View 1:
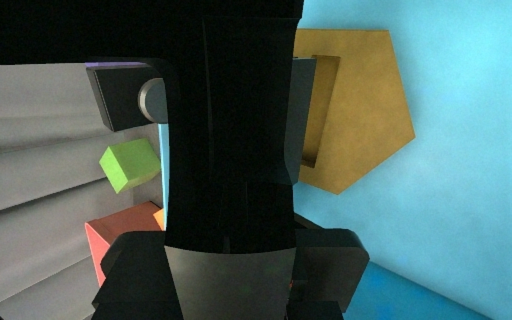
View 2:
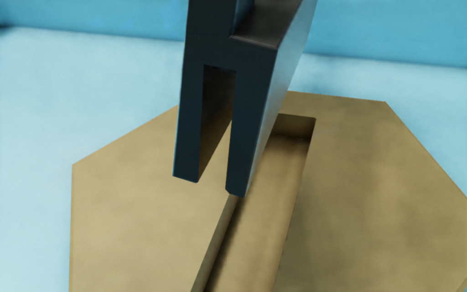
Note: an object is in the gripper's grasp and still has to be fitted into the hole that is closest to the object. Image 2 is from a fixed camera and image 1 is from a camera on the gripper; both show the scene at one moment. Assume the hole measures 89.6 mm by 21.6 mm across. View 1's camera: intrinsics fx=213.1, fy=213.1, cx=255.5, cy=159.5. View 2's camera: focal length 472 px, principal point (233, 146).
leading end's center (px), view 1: (296, 126)
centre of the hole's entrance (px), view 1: (313, 115)
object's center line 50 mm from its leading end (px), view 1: (242, 148)
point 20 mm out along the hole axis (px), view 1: (304, 119)
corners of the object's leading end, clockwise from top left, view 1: (293, 56), (317, 58), (298, 182), (281, 174)
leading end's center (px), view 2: (255, 93)
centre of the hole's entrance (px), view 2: (262, 196)
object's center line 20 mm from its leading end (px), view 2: (269, 25)
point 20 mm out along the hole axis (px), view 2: (261, 150)
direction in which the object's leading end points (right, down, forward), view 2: [-0.15, 0.78, 0.61]
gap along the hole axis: 39.3 mm
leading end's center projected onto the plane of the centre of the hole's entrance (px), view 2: (258, 191)
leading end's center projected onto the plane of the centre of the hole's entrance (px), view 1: (314, 118)
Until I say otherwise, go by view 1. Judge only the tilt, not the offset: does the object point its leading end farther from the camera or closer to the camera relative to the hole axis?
closer
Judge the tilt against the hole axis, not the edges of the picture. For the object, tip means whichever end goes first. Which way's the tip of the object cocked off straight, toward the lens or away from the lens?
Toward
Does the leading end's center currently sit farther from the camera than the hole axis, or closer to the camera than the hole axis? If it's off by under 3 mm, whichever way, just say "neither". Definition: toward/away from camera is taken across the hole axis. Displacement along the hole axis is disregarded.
neither
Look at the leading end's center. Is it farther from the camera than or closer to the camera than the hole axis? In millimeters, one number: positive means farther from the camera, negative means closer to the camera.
-0.4
